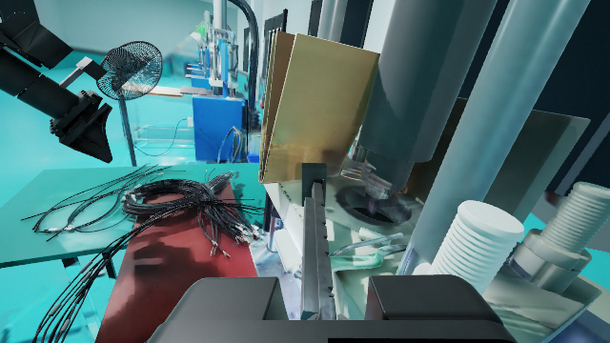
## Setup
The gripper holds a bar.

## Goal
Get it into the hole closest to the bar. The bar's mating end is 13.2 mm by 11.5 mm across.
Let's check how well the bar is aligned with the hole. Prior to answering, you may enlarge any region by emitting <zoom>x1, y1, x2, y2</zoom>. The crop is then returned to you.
<zoom>260, 120, 360, 220</zoom>
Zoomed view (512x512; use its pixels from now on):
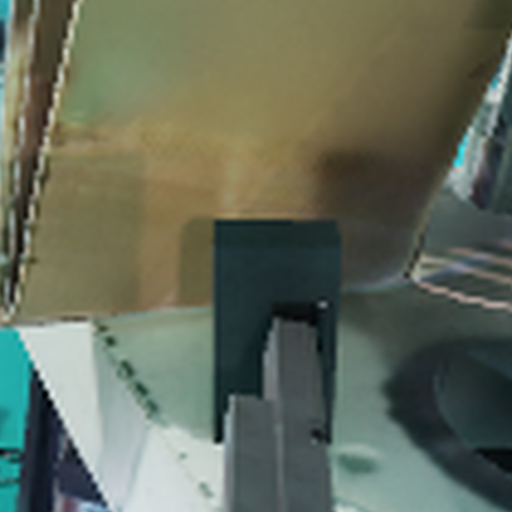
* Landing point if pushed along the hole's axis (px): (287, 321)
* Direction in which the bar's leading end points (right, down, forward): [0.01, -0.42, 0.91]
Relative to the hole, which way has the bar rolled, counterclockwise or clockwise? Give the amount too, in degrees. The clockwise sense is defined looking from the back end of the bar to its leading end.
Hard to tell from this view: probably between 18 degrees clockwise and 10 degrees counterclockwise. I'd look again from closer, or from another side.
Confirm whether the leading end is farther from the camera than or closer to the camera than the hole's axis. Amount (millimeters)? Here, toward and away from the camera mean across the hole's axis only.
Closer, 3 mm
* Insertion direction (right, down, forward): [0.00, -0.41, 0.91]
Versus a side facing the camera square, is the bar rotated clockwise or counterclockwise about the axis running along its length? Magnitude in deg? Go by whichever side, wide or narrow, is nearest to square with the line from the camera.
Unclear from this view: somewhere between 27 degrees clockwise and 2 degrees counterclockwise. I'd look again from closer, or from another side.
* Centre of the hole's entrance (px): (297, 328)
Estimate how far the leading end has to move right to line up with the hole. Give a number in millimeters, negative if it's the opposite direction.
3
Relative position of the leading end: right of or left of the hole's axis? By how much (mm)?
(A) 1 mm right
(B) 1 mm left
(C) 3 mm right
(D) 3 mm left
D
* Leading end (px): (289, 342)
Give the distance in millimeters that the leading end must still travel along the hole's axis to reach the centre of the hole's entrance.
Can't tell exactly at this size: probably 0 to 21 mm. A closer look would help.
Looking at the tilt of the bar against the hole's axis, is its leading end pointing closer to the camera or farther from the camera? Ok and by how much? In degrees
Closer, 1 degree
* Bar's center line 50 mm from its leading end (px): (296, 445)
